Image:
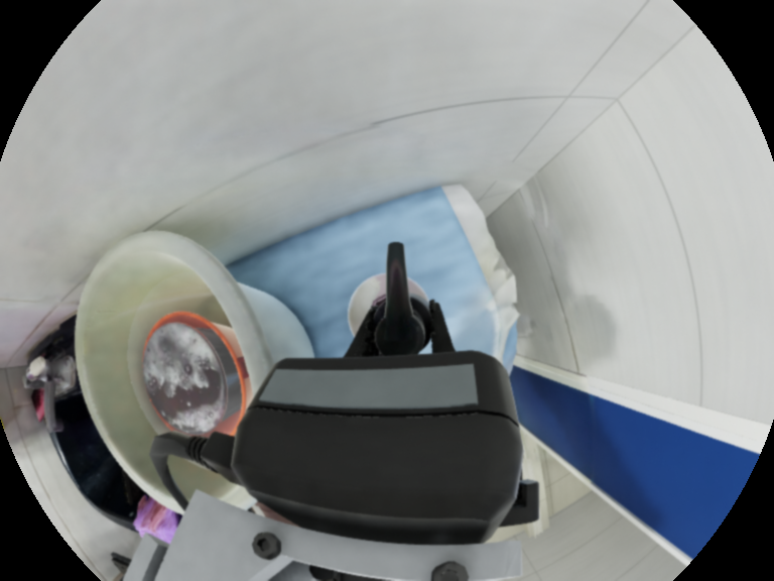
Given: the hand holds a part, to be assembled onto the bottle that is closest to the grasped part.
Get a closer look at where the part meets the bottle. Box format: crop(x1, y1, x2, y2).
crop(330, 240, 450, 360)
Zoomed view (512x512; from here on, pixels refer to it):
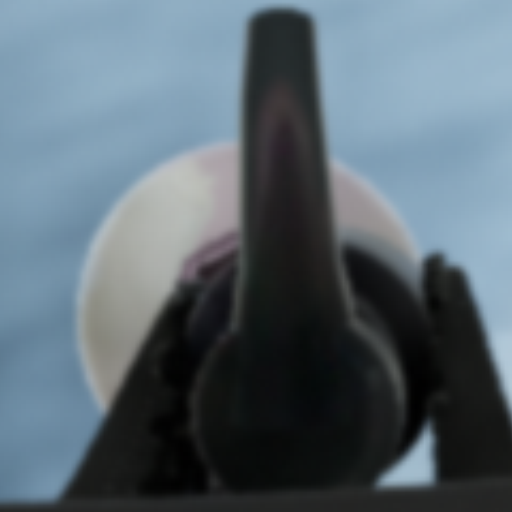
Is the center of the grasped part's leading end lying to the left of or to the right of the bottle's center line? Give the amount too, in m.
right, 0.0088 m
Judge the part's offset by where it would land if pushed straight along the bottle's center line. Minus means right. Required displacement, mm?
8.8 mm
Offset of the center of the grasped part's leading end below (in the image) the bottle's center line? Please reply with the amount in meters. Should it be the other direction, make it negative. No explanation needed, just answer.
+0.0034
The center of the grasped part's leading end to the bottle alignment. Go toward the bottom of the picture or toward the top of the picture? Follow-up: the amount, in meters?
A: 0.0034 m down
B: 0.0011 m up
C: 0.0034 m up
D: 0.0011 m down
C
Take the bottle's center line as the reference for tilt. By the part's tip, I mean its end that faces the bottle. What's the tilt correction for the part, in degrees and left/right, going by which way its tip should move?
12° left
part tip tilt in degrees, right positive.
12
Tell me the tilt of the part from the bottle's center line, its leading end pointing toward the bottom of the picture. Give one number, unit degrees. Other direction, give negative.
-6
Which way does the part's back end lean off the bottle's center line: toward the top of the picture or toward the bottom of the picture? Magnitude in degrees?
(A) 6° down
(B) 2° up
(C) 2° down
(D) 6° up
A
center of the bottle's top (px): x=259, y=319
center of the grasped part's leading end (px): x=329, y=346
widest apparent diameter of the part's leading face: 241 px
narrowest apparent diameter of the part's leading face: 233 px
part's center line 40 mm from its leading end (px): x=274, y=410
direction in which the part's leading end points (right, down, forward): [0.20, -0.04, 0.98]
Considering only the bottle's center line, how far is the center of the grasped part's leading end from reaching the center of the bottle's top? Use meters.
Hard to tell from nearly end-on: about 0.0030 to 0.0200 m. A look from the side would settle it.
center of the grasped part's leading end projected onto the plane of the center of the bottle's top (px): x=325, y=344
